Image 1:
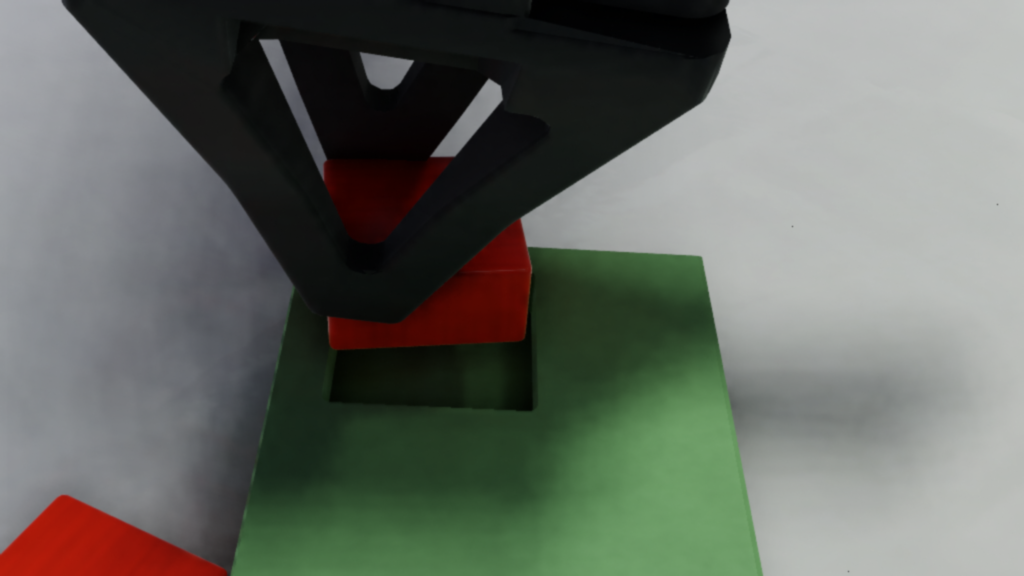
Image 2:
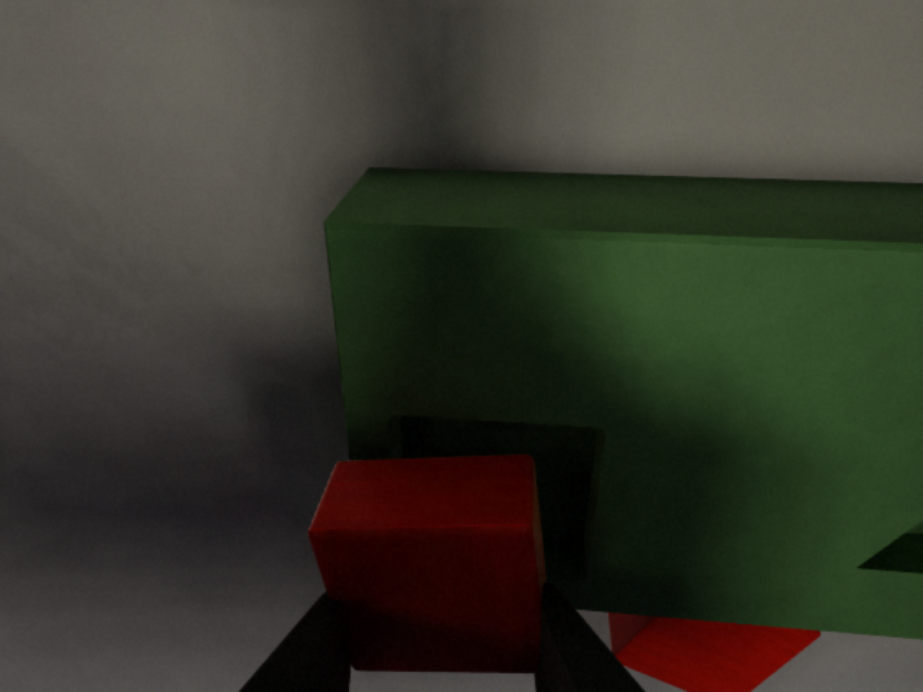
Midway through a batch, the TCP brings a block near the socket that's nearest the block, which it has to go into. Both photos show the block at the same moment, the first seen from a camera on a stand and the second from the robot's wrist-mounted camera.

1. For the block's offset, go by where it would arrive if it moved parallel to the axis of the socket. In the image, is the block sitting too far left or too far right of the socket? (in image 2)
Left

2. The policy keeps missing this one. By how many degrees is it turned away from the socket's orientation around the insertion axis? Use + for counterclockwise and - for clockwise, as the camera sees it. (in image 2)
8°

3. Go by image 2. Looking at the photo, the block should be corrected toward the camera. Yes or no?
Yes

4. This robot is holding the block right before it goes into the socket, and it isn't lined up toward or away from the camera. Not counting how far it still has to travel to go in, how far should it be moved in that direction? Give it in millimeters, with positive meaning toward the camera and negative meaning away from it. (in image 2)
+3.4 mm
